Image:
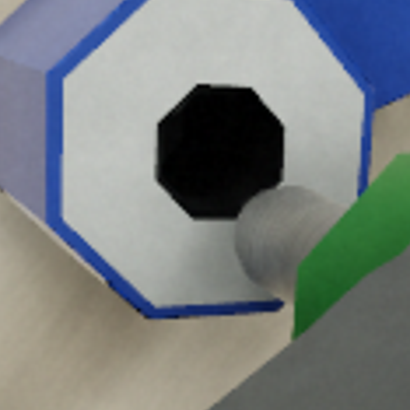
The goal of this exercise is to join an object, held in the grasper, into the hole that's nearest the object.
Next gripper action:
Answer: Swing the object's rear end 9.3° toward the camera, pivoting on its leading end. Move the object 5 mm up in the image and 7 mm toward the camera. Then guide it straight in.

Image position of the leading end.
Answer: (272, 231)

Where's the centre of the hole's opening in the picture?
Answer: (221, 153)

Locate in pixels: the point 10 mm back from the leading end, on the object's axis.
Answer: (323, 258)

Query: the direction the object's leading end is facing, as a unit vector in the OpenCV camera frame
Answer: [-0.62, -0.32, 0.71]

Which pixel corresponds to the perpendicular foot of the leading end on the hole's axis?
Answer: (238, 159)

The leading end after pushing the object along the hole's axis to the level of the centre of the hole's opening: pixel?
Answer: (255, 222)
